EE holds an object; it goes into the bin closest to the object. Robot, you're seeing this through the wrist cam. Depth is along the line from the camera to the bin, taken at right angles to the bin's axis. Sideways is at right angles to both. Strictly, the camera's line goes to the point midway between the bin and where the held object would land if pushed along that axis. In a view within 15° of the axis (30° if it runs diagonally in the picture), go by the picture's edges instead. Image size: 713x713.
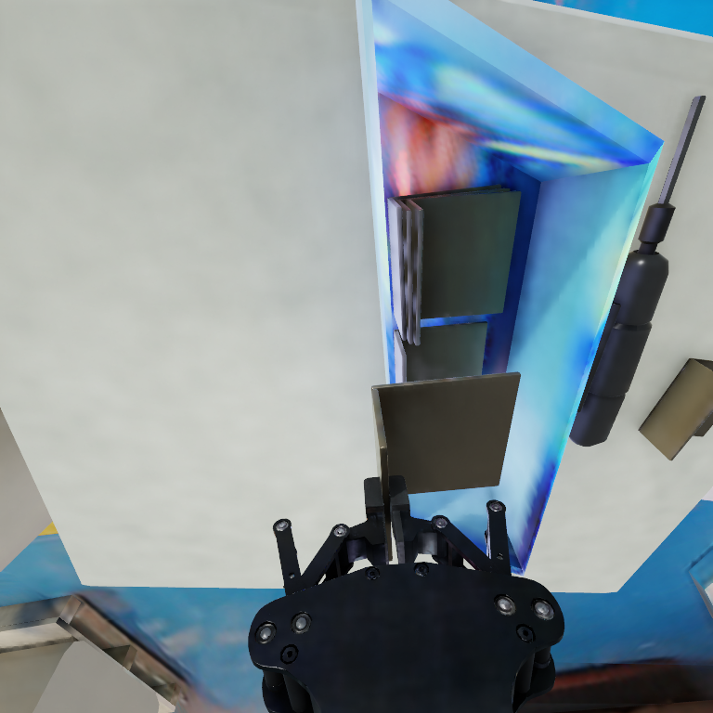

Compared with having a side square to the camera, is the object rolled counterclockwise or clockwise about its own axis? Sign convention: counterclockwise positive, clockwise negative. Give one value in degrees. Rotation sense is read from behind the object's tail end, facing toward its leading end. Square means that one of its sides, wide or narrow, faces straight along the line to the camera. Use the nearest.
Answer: -16
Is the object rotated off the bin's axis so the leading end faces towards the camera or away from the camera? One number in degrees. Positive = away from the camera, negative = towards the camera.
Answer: -1
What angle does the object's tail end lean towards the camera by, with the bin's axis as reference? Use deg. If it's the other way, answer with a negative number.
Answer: -1
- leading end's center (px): [441, 438]
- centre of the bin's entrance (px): [491, 402]
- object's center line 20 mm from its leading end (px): [451, 469]
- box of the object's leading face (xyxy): [370, 370, 519, 493]
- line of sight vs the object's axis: 47°
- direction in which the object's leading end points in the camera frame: [-0.05, -0.53, 0.84]
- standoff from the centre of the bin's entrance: 26.2 mm
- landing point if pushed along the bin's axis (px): [430, 407]
